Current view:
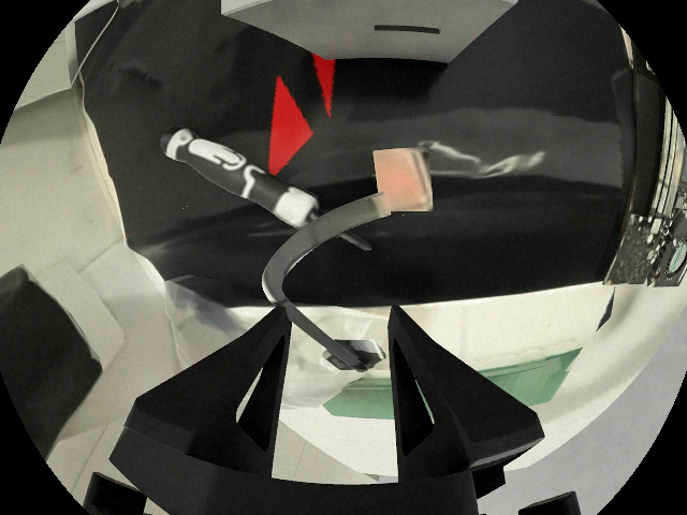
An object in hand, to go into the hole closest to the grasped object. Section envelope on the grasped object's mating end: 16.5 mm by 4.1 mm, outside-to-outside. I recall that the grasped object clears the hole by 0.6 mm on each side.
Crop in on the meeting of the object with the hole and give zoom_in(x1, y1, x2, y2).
zoom_in(180, 0, 600, 420)
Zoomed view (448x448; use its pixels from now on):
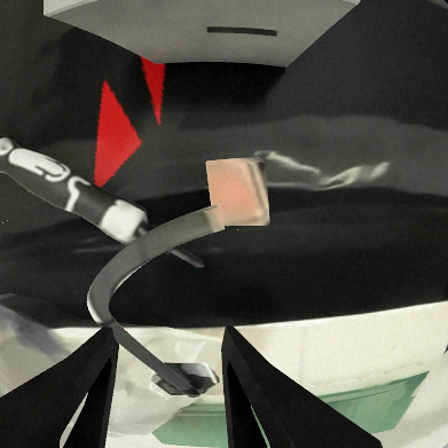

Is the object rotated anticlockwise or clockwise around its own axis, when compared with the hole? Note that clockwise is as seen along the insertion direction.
Clockwise

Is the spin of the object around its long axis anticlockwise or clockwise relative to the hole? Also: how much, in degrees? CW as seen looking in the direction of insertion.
Clockwise, 12.0 degrees

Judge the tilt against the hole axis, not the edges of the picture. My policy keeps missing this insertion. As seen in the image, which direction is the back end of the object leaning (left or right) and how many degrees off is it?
Left, 1.6 degrees

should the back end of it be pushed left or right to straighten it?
right

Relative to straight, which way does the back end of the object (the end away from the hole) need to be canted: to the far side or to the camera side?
Camera side

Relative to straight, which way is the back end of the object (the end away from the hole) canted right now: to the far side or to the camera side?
Far side

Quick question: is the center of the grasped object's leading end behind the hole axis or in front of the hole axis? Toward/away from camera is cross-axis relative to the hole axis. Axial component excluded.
In front

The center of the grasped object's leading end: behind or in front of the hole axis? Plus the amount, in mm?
In front, 4.2 mm
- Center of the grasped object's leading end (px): (239, 157)
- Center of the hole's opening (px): (242, 30)
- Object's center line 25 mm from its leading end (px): (231, 240)
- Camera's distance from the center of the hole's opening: 7.5 cm
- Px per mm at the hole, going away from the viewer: 1.1
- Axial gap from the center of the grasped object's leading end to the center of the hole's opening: 34.1 mm
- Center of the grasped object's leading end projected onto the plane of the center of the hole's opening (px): (241, 25)
